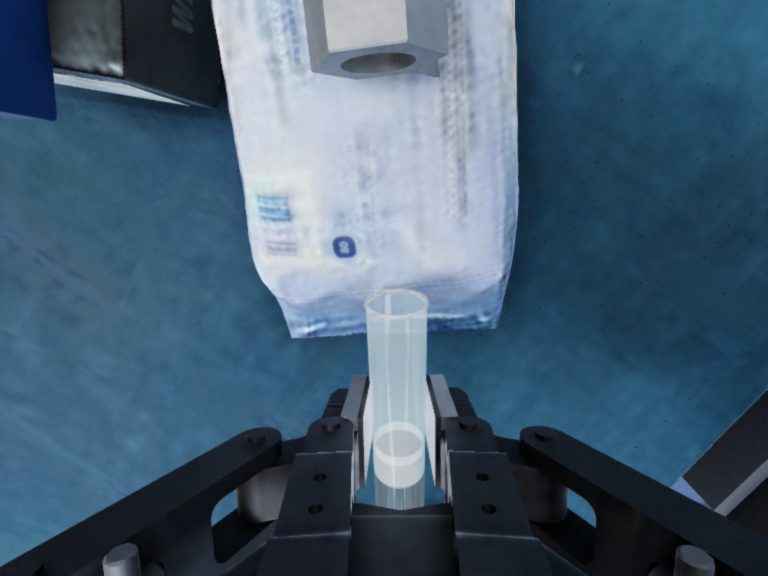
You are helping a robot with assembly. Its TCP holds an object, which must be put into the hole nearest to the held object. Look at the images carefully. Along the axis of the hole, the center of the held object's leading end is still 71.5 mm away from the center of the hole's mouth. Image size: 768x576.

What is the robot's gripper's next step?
Tilt the object's back end 3 degrees to the right and 8 degrees nearer to the camera, pivoting on its leading end. Move the object 9.1 mm further from the camera. Then push it straight in.
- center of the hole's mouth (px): (378, 63)
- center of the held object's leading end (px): (396, 300)
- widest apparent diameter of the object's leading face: 64 px
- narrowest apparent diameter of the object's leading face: 28 px
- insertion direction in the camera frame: [-0.09, -0.96, -0.27]
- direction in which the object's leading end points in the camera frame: [-0.03, -0.92, -0.40]
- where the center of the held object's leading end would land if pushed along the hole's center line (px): (376, 55)
